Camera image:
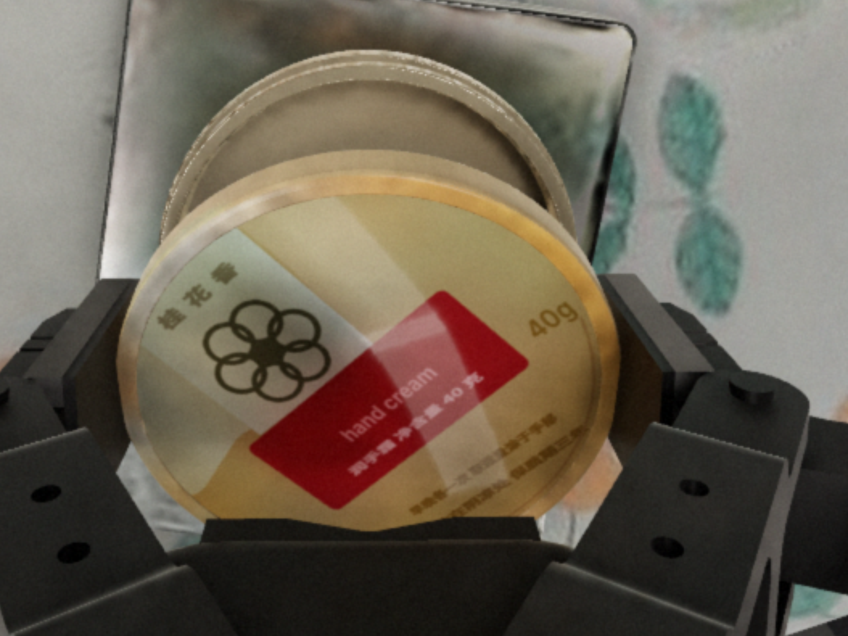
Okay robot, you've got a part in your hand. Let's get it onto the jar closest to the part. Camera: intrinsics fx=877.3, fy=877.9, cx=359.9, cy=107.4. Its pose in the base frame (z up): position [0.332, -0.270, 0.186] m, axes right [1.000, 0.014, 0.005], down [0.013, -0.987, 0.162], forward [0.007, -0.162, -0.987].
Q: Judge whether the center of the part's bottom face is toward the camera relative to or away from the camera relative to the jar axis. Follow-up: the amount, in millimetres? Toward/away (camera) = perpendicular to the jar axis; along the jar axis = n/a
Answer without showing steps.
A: 9.0 mm away
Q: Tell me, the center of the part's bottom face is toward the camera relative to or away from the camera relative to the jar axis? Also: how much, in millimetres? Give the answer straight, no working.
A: 9.0 mm away
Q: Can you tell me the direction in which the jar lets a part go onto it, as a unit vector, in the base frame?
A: [0.00, 0.00, -1.00]
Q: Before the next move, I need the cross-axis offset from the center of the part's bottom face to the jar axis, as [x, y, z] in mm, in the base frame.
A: [0.1, 9.1, 0.0]
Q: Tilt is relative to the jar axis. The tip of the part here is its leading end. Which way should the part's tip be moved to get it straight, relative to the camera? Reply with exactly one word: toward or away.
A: away
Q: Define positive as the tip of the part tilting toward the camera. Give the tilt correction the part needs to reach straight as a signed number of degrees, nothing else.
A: -15
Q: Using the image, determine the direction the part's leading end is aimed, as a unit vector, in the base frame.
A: [0.00, 0.25, -0.97]
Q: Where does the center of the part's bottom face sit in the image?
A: x=368, y=364
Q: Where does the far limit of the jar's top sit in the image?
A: x=375, y=471
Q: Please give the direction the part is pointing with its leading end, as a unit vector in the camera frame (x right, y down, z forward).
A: [0.00, -0.41, 0.91]
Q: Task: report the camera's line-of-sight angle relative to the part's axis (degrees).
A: 40
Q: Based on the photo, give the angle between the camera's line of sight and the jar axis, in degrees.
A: 20
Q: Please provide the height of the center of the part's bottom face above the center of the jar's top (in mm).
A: 14.4
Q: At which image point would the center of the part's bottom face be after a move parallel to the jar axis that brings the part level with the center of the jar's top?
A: x=367, y=326
